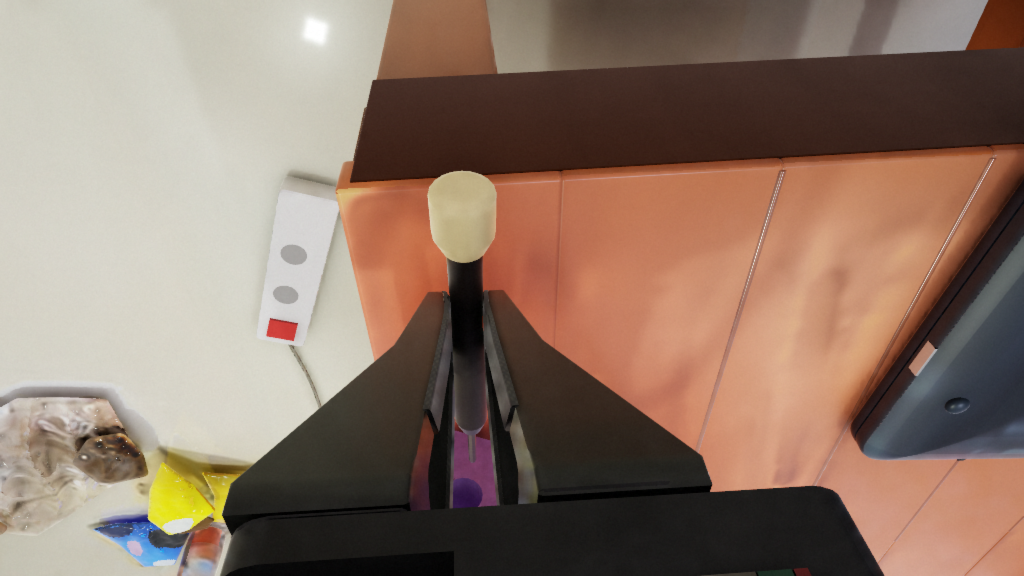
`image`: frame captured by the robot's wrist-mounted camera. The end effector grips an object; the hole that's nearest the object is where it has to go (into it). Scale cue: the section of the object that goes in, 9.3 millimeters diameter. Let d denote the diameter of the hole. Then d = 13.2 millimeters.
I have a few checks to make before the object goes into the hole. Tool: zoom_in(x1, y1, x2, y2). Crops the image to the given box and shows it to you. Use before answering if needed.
zoom_in(340, 350, 560, 570)
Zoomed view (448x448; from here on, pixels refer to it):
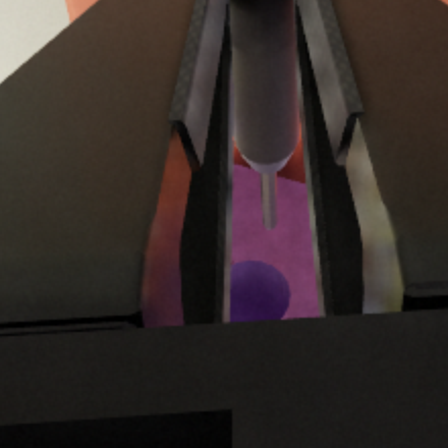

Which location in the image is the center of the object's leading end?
(270, 229)

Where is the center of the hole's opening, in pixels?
(249, 296)

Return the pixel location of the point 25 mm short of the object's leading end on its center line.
(267, 149)

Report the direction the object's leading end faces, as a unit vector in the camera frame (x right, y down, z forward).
[-0.03, 0.66, 0.75]

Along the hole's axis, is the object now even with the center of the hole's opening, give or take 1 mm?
no

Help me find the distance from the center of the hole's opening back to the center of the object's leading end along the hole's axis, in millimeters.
14.1

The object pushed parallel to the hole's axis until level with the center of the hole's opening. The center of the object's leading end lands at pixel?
(272, 279)

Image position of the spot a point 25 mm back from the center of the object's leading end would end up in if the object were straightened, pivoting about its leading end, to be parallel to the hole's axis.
(267, 128)

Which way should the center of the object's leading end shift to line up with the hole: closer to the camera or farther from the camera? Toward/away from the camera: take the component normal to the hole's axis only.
closer

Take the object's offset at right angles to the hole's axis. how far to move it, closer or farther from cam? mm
closer, 2.7 mm

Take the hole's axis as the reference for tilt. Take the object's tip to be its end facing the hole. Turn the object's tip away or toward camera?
toward

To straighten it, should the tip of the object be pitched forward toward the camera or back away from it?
The tip should be pitched forward toward the camera.
